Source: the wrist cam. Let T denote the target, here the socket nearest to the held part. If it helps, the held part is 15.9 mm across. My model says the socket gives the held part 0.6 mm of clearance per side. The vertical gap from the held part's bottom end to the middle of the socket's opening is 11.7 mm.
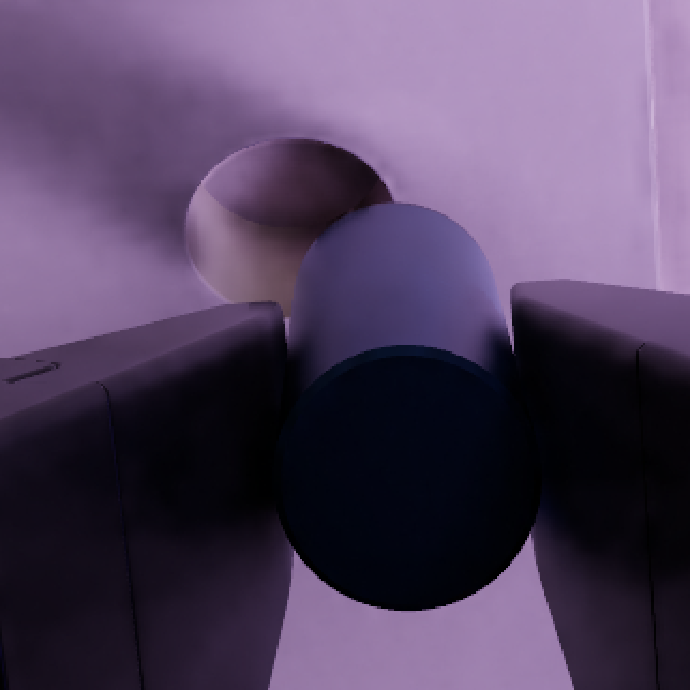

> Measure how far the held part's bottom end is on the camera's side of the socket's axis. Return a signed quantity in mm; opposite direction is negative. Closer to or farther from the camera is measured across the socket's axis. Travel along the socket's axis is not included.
0.5

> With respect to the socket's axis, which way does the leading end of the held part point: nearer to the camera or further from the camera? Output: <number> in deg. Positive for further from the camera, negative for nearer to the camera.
23

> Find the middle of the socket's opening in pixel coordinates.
(291, 230)

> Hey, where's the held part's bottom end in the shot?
(395, 302)

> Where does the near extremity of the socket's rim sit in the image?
(285, 139)

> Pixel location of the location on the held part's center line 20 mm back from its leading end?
(399, 362)

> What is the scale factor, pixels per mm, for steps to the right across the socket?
12.2

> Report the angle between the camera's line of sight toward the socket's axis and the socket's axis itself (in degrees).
33 degrees

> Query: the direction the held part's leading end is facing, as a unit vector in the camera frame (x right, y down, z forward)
[0.02, -0.04, 1.00]

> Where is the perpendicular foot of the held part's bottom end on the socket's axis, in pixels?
(294, 313)

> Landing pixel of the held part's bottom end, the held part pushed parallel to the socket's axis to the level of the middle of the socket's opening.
(387, 219)

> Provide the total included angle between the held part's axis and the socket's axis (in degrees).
23 degrees
